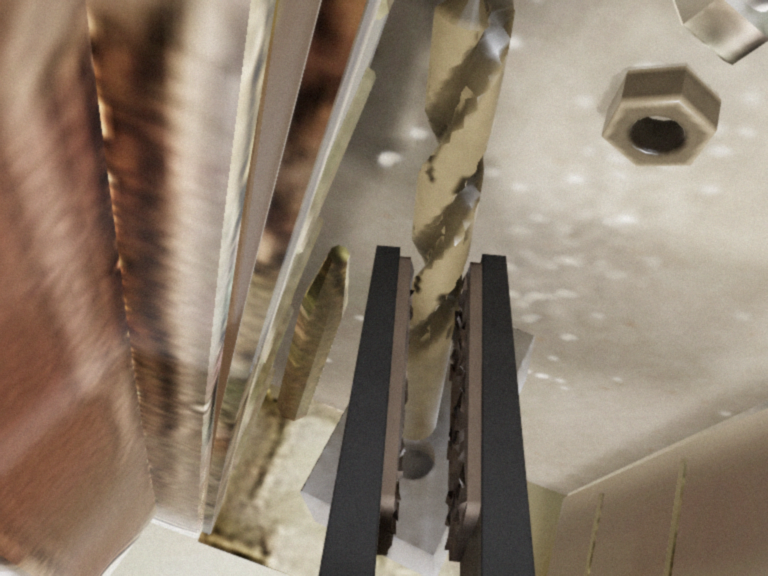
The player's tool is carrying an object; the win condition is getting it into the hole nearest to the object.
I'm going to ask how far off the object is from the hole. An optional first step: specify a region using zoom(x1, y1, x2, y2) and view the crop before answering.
zoom(280, 300, 490, 510)
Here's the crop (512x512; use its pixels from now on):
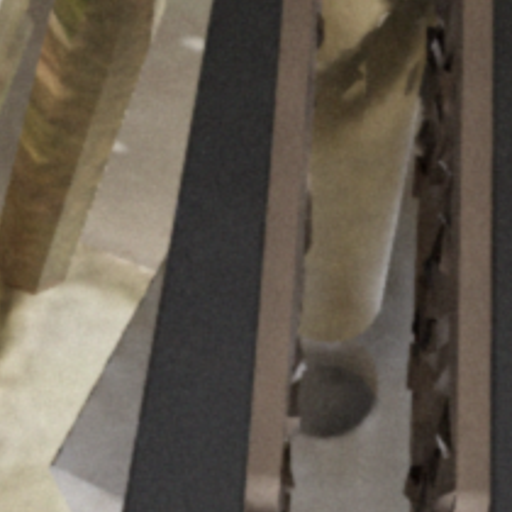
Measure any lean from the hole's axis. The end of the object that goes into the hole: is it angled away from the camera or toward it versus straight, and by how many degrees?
Toward the camera, 6°
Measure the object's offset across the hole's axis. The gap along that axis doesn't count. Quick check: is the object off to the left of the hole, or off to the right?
It's off to the right.
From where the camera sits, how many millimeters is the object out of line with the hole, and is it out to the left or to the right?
1.3 mm, to the right
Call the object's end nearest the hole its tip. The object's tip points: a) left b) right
a
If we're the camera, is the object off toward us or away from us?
away from us
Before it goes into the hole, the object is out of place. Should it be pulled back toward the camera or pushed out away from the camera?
Pulled back
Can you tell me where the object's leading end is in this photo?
[327, 297]
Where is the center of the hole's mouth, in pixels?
[322, 382]
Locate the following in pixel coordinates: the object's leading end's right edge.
[380, 295]
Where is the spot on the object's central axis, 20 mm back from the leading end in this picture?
[343, 195]
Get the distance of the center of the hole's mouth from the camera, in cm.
20.6 cm
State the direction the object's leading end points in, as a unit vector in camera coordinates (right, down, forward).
[-0.04, 0.59, 0.81]
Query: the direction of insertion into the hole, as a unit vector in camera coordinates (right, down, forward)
[0.06, 0.50, 0.87]
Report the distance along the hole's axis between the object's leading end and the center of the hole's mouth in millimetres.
5.4 mm
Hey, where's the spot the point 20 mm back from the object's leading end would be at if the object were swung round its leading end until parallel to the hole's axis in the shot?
[321, 217]
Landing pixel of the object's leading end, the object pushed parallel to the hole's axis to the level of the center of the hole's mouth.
[329, 316]
